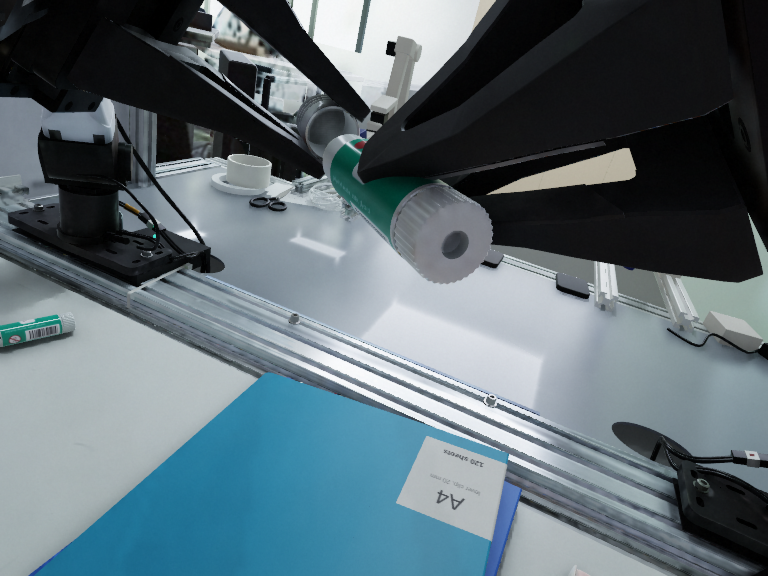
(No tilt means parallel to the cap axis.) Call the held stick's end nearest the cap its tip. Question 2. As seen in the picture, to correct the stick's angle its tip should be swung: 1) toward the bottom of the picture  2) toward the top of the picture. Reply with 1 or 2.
2
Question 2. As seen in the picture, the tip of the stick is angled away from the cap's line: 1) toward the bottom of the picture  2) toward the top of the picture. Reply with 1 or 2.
1
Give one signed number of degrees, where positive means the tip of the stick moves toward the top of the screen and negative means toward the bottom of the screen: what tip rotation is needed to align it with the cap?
3
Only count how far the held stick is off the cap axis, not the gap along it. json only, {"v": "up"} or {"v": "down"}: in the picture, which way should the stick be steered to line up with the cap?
{"v": "up"}
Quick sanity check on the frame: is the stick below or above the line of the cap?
Below
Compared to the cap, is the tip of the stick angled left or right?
Left.
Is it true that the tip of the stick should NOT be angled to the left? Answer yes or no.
yes
